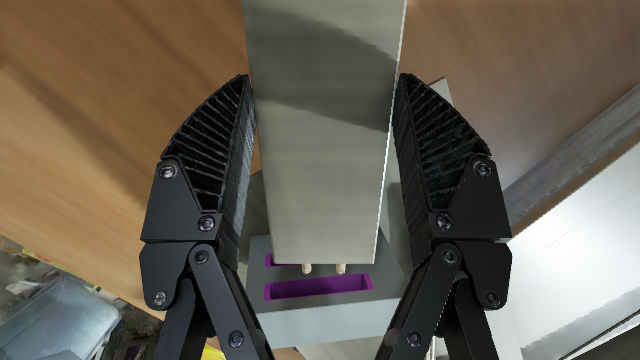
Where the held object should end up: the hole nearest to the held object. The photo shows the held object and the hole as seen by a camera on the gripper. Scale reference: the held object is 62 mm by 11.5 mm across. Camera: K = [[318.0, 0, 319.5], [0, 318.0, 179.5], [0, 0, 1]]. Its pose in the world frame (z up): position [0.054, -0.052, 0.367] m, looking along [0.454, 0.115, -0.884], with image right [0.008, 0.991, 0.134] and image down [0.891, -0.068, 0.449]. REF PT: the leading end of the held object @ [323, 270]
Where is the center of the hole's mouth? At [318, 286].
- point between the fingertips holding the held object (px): [323, 88]
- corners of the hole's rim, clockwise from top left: [270, 283], [363, 273], [368, 289], [269, 299]
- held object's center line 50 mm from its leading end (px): [323, 210]
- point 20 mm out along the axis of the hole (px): [318, 263]
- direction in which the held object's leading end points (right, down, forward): [0.01, 0.84, 0.55]
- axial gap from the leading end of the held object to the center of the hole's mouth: 13.4 mm
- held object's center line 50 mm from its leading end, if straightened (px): [323, 204]
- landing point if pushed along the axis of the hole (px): [323, 285]
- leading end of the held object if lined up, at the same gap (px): [318, 271]
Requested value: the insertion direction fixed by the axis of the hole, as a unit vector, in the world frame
[1.00, 0.00, 0.00]
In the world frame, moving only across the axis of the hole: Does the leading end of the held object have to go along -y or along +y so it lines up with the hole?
-y
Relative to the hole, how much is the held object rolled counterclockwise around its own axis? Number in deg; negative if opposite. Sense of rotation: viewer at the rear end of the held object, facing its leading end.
-8
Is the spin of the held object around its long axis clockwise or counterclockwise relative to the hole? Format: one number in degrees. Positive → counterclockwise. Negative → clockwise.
-8
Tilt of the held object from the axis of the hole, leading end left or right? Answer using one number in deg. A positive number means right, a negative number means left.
0
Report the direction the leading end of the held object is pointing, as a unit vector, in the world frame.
[0.99, 0.01, -0.11]
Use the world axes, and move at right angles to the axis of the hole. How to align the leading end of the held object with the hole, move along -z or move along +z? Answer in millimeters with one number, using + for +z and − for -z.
-0.2
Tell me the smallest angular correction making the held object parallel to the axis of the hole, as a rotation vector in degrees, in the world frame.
[0, -6, -1]
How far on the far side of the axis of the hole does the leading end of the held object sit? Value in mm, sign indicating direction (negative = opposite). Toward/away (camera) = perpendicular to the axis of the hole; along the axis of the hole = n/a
0.3
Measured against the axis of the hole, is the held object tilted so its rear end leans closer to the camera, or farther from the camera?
closer
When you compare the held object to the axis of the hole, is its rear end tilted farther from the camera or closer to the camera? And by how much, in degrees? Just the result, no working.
closer, 6°
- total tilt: 6°
